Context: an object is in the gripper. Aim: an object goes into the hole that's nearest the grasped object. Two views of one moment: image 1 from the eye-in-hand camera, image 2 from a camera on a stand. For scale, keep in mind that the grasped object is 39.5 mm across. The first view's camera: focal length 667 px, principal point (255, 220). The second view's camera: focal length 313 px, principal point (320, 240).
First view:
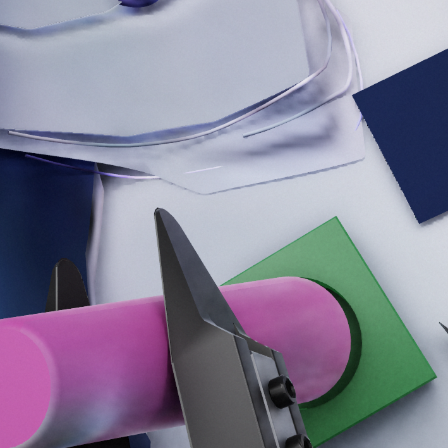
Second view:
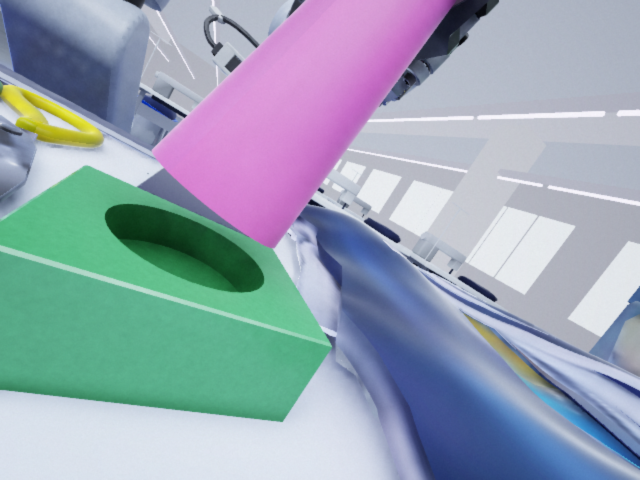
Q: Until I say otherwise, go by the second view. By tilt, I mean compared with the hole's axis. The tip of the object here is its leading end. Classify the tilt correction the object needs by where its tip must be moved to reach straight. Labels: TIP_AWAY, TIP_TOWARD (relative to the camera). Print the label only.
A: TIP_AWAY
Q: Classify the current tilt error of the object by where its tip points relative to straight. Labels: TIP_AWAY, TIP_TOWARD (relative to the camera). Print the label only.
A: TIP_TOWARD
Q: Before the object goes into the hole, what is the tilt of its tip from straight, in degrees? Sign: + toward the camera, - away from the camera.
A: +3.9°
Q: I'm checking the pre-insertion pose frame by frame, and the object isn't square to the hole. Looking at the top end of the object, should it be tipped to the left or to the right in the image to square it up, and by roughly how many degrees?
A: To the left, about 11.0°
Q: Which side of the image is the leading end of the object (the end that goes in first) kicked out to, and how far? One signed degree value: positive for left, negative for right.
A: 11.0°
